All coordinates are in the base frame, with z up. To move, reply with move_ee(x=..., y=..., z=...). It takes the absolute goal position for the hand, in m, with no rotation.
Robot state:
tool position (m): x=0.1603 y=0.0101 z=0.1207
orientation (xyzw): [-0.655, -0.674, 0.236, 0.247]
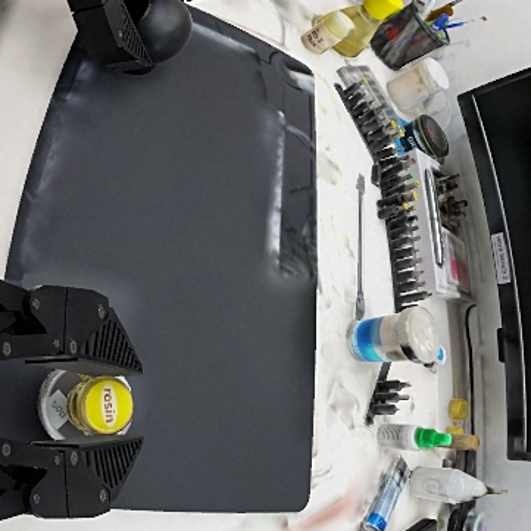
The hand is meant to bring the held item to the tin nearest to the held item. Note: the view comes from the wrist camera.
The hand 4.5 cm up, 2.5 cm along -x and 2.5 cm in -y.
move_ee(x=0.1353, y=-0.0149, z=0.1657)
